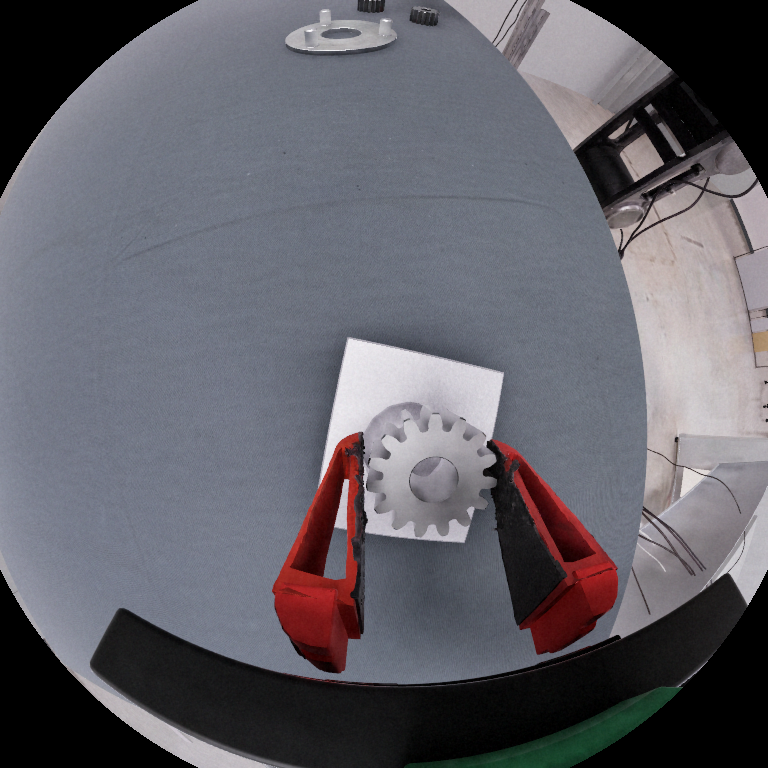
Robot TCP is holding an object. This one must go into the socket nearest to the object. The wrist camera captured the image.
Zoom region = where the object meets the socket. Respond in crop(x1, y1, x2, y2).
crop(300, 340, 510, 550)
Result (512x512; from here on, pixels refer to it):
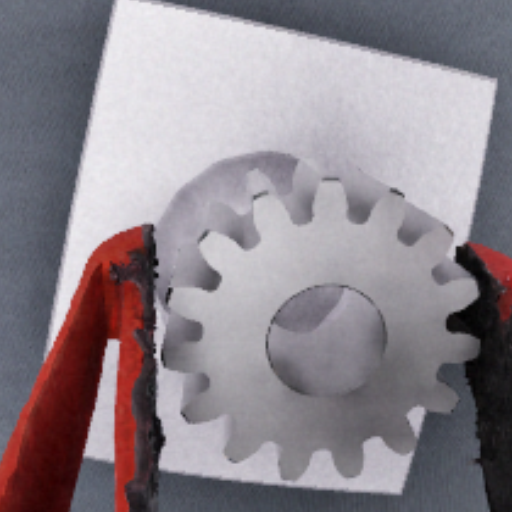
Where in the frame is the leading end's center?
[304, 288]
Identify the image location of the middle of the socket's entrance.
[265, 266]
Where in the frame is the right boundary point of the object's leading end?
[431, 285]
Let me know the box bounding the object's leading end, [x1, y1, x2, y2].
[173, 158, 429, 406]
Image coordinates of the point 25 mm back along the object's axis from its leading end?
[326, 340]
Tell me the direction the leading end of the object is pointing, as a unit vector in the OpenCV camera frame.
[0.02, -0.02, 1.00]
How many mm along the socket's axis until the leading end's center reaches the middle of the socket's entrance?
Unclear when looking along the axis: probably 13 to 28 mm. A side view would settle it.
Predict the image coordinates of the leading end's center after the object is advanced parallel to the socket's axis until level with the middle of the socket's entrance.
[276, 261]
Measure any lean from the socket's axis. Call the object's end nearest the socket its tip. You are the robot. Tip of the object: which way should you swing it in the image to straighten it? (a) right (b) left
b
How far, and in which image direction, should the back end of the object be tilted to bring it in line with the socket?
6° to the right
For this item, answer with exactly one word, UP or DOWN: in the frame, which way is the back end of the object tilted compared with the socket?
DOWN
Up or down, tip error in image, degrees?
Up 3°
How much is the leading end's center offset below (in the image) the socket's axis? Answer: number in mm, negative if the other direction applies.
-1.0
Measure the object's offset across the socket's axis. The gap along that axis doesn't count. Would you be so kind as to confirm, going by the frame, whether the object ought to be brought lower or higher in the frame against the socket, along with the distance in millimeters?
Lower, 1.0 mm
